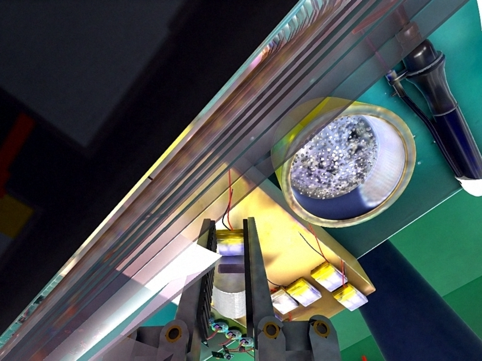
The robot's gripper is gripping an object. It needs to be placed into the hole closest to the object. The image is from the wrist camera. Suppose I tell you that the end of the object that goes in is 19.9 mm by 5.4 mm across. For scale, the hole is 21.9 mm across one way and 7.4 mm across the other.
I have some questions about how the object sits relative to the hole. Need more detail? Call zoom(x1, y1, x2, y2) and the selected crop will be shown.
zoom(150, 160, 280, 290)
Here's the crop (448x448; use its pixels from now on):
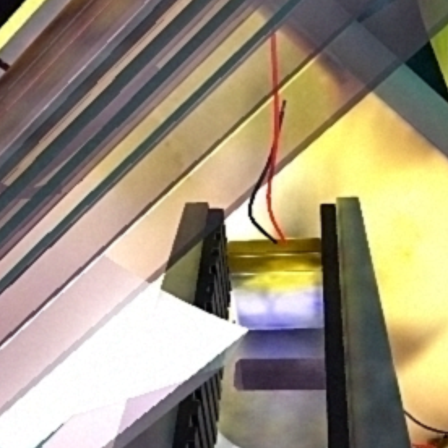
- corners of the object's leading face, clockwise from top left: (237, 309), (326, 306), (326, 329), (236, 332)
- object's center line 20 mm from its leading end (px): (276, 270)
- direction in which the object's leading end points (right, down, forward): [0.02, 0.72, 0.69]
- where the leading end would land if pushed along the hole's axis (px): (281, 324)
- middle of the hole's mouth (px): (286, 374)
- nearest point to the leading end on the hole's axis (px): (286, 369)
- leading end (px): (281, 319)
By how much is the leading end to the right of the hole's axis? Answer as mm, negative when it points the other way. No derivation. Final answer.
-0.4
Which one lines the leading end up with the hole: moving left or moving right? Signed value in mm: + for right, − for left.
0.4
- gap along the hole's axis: 1.8 mm
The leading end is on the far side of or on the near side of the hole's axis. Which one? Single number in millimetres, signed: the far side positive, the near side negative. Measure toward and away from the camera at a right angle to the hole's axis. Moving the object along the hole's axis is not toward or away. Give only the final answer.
12.4
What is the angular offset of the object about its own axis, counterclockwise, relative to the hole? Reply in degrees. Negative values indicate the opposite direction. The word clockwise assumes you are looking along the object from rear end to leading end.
1
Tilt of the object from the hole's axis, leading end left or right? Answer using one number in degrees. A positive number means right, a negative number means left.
1
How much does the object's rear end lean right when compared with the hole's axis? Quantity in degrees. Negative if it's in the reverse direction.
-1
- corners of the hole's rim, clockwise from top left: (235, 358), (337, 357), (339, 389), (233, 390)
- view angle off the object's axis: 29°
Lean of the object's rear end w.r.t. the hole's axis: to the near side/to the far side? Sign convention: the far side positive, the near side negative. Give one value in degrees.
-7
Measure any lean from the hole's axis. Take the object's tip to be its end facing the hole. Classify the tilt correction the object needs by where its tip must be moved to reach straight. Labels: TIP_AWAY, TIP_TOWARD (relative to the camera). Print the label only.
TIP_TOWARD
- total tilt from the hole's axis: 7°
